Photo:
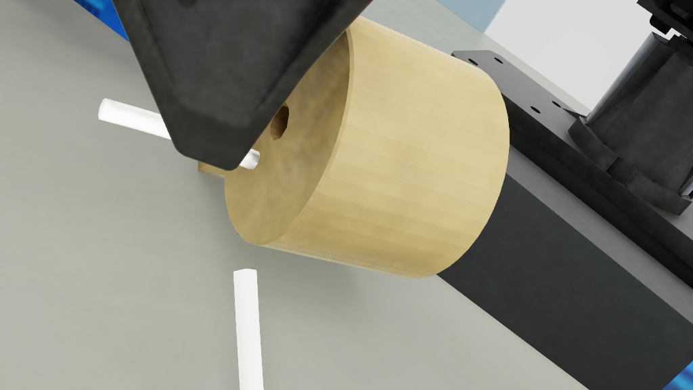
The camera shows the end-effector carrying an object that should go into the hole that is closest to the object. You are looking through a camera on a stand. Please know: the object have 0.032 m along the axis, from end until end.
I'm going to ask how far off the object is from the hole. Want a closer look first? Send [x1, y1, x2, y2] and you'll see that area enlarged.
[110, 60, 320, 270]
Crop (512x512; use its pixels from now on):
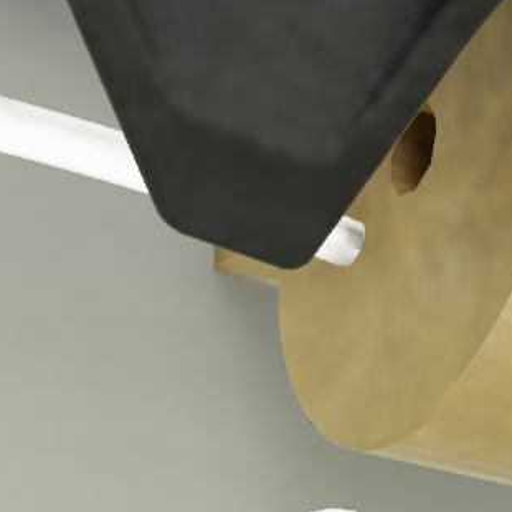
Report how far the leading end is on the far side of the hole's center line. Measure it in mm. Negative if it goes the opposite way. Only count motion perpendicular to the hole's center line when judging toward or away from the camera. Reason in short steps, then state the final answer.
Leading end at [355, 245], hole at [412, 148]
Gap along the axis ≈ 4.9 mm
Pushed straight in, it lands at [406, 260]
Its miss has a component of 26.3 px toward the camera
Scale that way ≈ 4.98 px/mm
Offset = 26.3 / 4.98 = 5.3 mm
Answer: -5.3
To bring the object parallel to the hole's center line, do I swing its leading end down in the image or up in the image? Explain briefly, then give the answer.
Leading end at [355, 245]
20 mm back along its center line: [126, 167]
If it were straight, that would be at [124, 179]
The difference has a component of 11.5 px up in the image
At about 12.99 px/mm, that's 11.5 / 12.99 = 0.9 mm
Its rear end leans asin(0.9 / 20) = 3° that way, so its leading end points down in the image
Answer: Up
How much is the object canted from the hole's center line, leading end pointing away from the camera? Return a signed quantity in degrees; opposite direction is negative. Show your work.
If it were straight, the object would be seen about 66° from end-on
It's seen about 67° from end-on
Its rear end leans 67 - 66 = 1° away from the camera, so its leading end points toward the camera
Answer: -1
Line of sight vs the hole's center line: 65°
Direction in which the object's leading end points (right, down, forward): [0.82, 0.28, 0.51]
